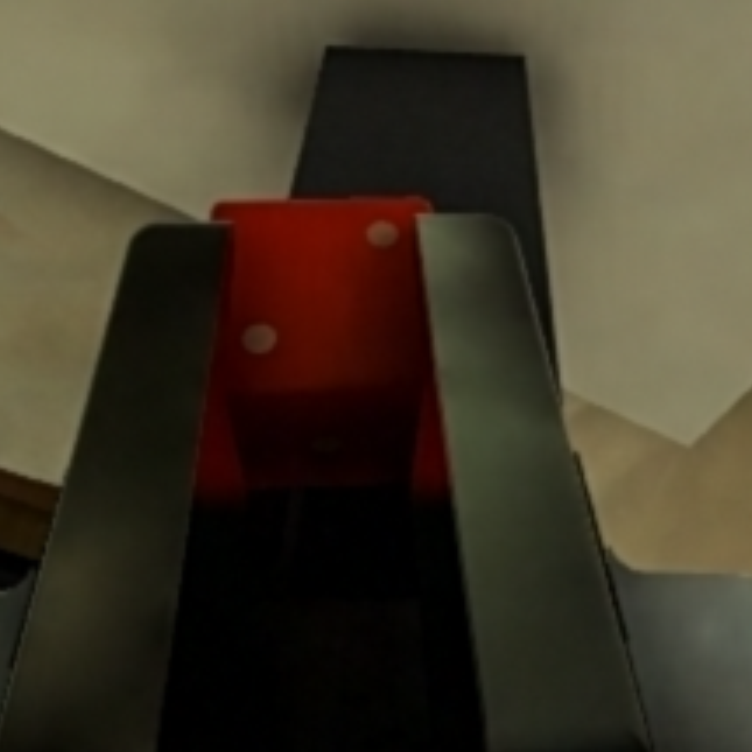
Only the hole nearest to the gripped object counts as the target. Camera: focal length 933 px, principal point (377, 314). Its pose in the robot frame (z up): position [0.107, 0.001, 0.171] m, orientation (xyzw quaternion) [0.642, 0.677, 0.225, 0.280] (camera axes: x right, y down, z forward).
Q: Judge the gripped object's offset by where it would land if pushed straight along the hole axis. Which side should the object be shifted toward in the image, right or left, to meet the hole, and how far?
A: Right, 5.8 mm
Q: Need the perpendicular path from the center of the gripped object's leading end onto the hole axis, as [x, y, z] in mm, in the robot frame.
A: [0.0, 6.0, 2.5]
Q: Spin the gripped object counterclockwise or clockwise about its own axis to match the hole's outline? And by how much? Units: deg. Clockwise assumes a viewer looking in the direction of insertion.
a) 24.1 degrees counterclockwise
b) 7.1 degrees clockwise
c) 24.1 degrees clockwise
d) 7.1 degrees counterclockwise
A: b
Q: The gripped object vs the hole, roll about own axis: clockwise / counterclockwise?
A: counterclockwise
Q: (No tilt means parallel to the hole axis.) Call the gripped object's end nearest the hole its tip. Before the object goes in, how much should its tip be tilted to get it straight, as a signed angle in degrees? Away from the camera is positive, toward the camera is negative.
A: -14.4°
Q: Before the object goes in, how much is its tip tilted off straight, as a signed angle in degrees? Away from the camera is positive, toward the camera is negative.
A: +14.4°
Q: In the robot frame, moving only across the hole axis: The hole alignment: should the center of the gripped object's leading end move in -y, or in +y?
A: +y
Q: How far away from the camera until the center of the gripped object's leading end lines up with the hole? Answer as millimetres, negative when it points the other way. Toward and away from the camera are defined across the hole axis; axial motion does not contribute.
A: -3.0
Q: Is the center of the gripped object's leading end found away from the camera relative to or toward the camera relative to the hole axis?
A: away
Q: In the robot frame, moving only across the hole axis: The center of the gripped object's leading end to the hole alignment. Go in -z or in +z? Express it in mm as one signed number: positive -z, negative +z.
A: -2.5
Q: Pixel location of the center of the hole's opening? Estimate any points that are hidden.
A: (394, 503)
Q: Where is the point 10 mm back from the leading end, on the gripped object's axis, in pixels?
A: (324, 332)
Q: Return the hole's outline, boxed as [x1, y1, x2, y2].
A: [273, 417, 503, 605]
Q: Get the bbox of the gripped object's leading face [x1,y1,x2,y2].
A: [223, 315, 431, 494]
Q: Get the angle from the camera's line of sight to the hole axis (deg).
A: 36.7
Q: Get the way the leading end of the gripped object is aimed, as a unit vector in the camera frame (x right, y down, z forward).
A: [-0.03, 0.55, 0.83]
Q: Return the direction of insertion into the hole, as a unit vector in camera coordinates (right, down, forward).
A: [-0.02, 0.74, 0.67]
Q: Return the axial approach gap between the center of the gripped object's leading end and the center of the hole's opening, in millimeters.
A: 9.8
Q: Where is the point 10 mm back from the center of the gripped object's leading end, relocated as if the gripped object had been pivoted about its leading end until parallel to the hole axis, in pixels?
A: (323, 306)
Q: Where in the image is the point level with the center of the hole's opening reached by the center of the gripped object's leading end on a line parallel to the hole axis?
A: (328, 474)
